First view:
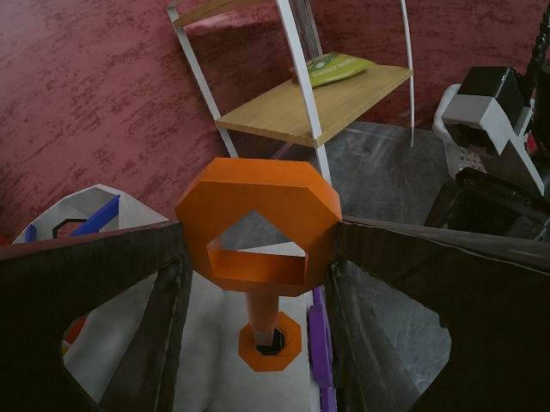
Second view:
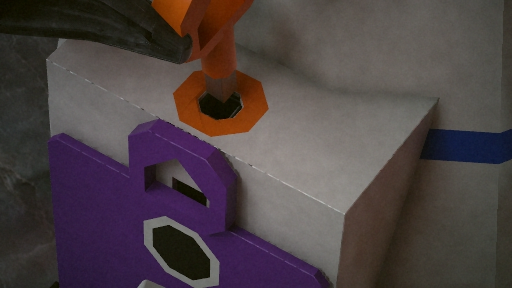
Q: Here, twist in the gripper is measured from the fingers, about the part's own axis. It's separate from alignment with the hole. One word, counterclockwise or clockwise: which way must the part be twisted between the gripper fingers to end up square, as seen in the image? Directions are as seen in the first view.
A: counterclockwise
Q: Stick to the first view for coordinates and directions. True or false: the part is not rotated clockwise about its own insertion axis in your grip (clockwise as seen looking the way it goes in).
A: False
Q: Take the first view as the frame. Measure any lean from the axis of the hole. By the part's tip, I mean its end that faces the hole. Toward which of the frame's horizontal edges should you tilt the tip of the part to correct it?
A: Toward the top edge
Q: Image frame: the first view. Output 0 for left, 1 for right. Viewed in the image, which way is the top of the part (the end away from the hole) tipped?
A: 1
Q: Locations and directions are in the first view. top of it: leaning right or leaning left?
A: right
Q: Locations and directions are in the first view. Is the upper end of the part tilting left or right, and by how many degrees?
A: Right, 15 degrees
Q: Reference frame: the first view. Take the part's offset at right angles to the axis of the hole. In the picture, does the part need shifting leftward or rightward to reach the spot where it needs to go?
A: It needs shifting rightward.
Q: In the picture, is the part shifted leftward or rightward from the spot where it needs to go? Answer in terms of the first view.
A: It's shifted leftward.
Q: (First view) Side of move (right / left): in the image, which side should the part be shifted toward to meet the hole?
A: Right
